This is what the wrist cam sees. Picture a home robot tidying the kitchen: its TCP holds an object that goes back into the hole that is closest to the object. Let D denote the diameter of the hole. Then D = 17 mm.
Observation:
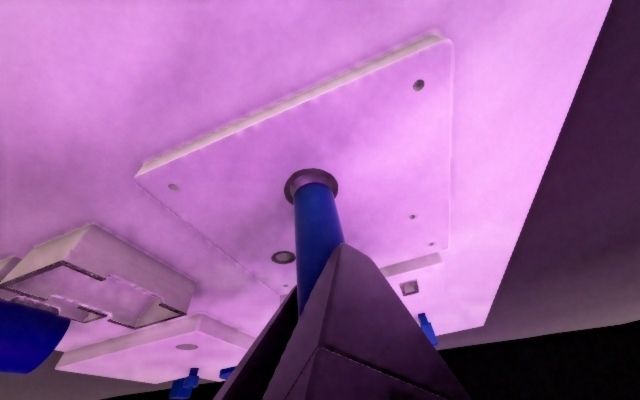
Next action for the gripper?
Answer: Tilt the object's back end 4° away from the camera, pivoting on its leading end. Move the object 0.6 mm left and 1.9 mm towards the camera. Then guide it straight in.
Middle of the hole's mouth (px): (311, 190)
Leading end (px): (313, 198)
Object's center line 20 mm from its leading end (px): (319, 235)
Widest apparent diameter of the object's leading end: 40 px
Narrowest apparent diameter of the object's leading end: 31 px
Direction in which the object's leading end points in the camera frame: [-0.12, -0.62, 0.77]
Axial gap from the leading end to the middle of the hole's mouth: 2.5 mm
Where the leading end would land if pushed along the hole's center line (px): (312, 193)
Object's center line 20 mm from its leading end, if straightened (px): (317, 238)
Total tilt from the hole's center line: 5°
